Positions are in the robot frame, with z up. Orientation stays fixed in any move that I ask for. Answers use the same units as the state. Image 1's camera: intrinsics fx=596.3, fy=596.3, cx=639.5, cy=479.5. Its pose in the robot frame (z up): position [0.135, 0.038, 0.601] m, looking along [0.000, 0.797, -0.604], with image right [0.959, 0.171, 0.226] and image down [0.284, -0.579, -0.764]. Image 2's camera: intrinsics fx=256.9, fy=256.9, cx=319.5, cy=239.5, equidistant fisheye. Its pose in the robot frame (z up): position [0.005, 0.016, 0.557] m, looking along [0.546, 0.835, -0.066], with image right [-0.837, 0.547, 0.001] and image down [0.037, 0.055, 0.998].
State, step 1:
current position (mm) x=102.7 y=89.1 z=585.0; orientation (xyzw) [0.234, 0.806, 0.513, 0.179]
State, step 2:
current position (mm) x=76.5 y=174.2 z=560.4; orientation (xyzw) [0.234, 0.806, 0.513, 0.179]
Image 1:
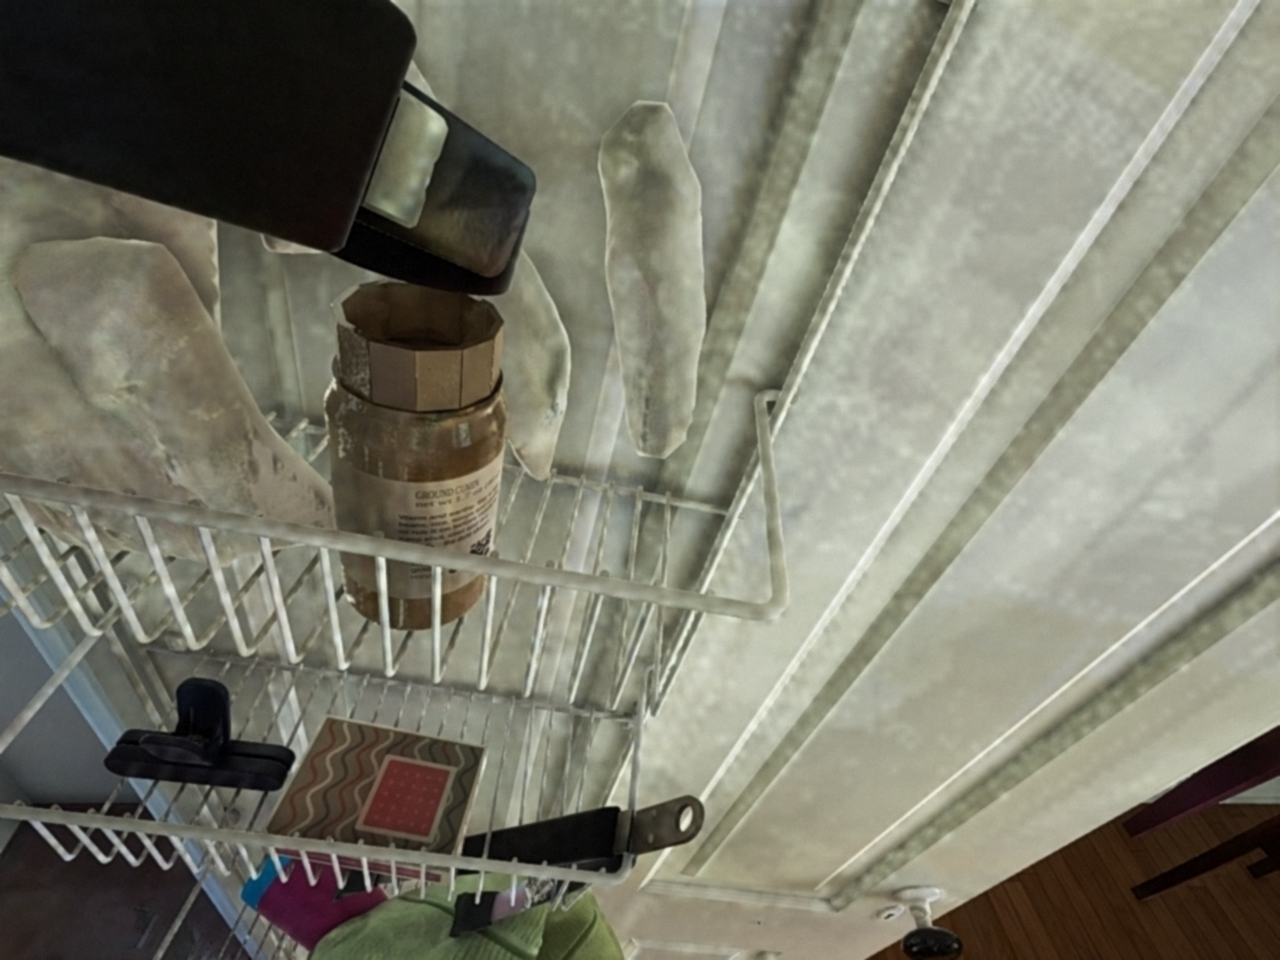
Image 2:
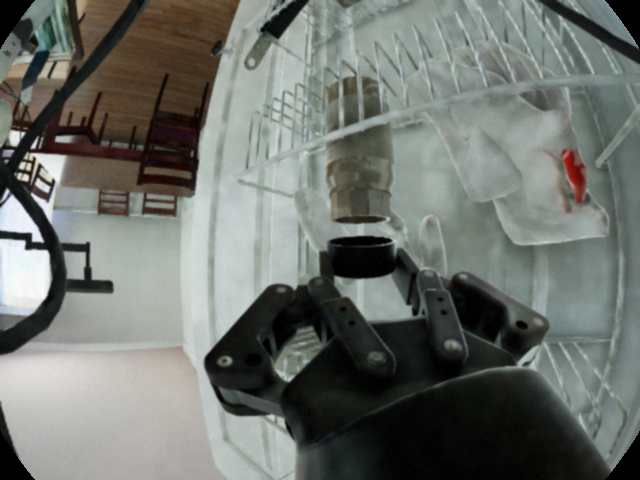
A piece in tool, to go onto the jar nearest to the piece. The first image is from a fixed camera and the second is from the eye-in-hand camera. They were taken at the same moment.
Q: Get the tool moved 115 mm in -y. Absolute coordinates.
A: x=76.5 y=59.2 z=560.4
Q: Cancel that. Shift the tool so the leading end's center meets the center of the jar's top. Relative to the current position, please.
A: x=1.1 y=2.4 z=-13.4
